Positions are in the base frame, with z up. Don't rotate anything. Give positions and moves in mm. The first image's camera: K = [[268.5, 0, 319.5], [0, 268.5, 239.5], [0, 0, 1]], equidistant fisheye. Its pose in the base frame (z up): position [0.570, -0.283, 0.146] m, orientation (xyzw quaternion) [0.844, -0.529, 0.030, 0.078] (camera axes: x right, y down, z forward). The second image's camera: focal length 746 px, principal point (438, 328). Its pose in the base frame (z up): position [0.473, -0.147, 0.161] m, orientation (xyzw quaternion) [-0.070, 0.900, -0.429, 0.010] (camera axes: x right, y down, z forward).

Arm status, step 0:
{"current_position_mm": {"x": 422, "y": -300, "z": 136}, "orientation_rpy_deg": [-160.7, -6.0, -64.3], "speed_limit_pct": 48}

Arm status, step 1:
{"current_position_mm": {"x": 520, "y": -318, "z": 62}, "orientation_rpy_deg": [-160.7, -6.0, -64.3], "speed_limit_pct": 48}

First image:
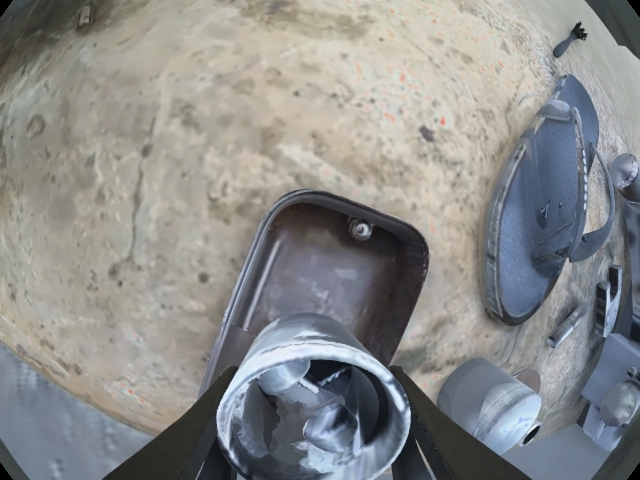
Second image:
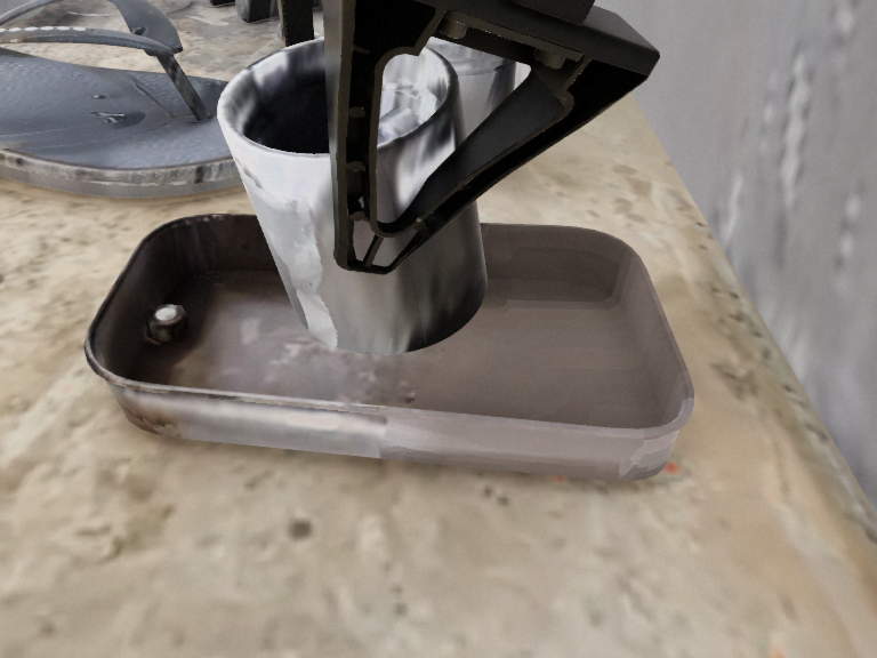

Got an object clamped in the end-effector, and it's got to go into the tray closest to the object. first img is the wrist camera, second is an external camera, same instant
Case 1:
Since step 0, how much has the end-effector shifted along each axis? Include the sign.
{"x": 98, "y": -18, "z": -74}

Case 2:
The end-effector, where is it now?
{"x": 520, "y": -318, "z": 62}

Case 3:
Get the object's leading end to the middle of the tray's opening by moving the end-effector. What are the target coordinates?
{"x": 520, "y": -318, "z": 55}
